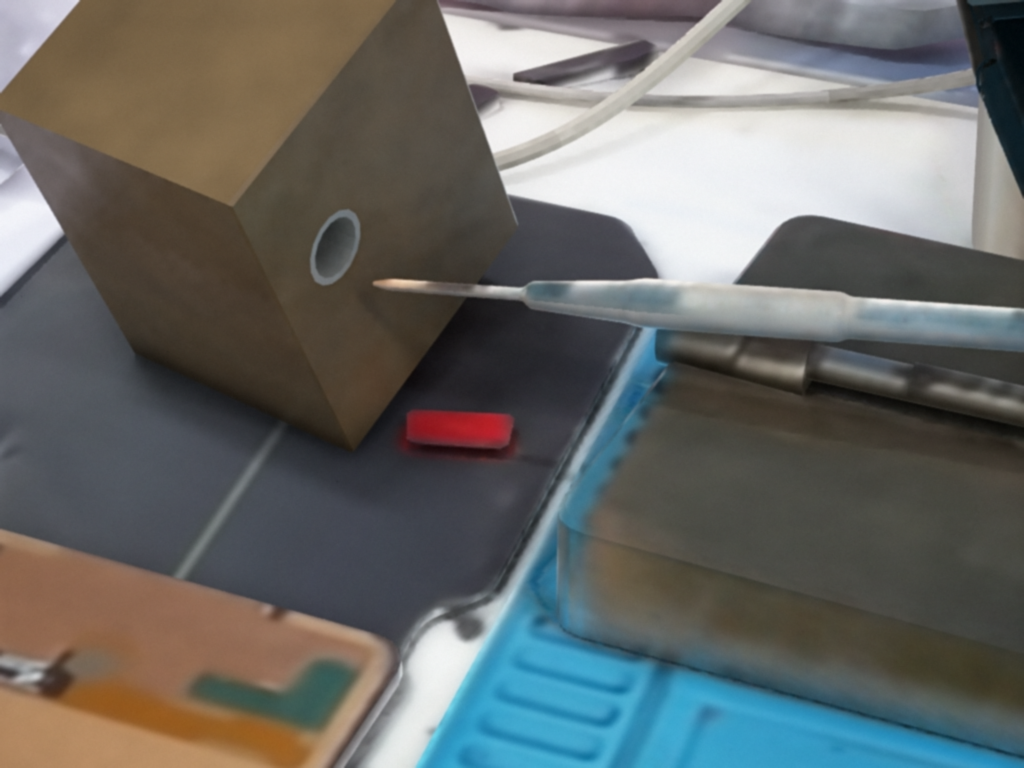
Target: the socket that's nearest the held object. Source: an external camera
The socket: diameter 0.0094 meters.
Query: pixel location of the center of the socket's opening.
x=335, y=247
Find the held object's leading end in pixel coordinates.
x=373, y=283
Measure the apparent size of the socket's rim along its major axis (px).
65 px
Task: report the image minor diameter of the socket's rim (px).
34 px
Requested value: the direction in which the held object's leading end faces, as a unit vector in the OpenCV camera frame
[-0.95, -0.08, 0.31]
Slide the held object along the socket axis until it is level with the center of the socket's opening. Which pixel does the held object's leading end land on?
x=352, y=274
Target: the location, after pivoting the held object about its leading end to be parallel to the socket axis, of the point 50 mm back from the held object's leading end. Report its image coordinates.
x=655, y=402
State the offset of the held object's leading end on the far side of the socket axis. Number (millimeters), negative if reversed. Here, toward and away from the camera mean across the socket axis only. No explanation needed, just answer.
7.2
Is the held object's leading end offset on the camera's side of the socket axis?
No
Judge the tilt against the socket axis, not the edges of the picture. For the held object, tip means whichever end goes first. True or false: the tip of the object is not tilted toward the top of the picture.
True
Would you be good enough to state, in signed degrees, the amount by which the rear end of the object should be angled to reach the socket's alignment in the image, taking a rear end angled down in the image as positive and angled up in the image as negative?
+17°
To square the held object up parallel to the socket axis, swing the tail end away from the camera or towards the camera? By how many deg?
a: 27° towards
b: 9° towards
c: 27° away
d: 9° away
b
